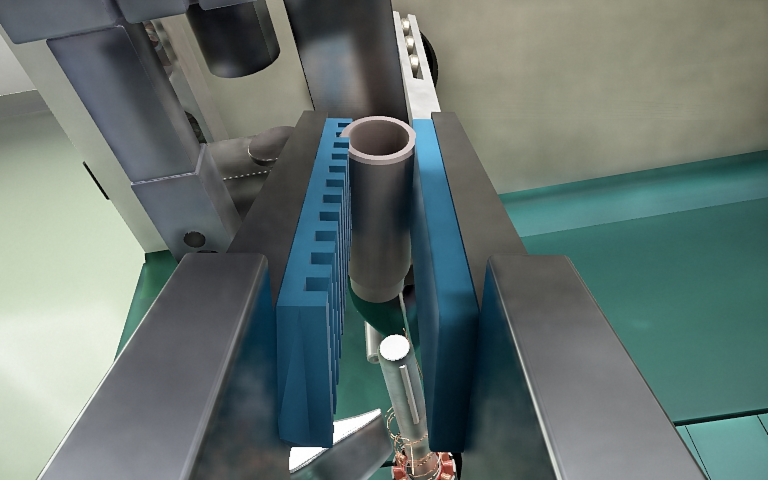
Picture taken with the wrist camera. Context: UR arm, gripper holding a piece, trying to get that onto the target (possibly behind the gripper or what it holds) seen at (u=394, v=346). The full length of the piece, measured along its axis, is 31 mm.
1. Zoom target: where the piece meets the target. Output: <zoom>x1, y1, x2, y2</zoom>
<zoom>180, 150, 510, 480</zoom>
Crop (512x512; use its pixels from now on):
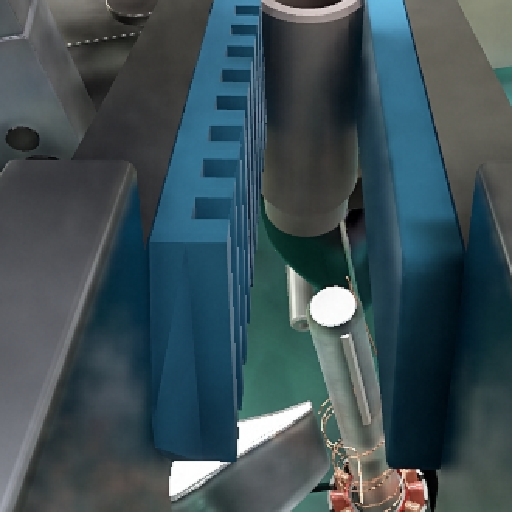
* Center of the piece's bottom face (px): x=306, y=204
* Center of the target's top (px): x=332, y=305
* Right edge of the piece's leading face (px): x=346, y=198
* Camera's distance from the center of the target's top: 11.6 cm
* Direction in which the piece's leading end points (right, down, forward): [-0.01, 0.70, 0.71]
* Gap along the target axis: 20.7 mm
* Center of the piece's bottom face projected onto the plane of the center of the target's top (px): x=331, y=307

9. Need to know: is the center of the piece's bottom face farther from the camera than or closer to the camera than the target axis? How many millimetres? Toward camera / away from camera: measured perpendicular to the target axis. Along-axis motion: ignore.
Closer, 0.3 mm

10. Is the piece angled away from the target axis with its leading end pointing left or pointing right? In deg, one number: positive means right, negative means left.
-9

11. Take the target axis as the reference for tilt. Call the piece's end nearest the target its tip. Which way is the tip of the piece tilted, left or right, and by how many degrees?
Left, 9 degrees
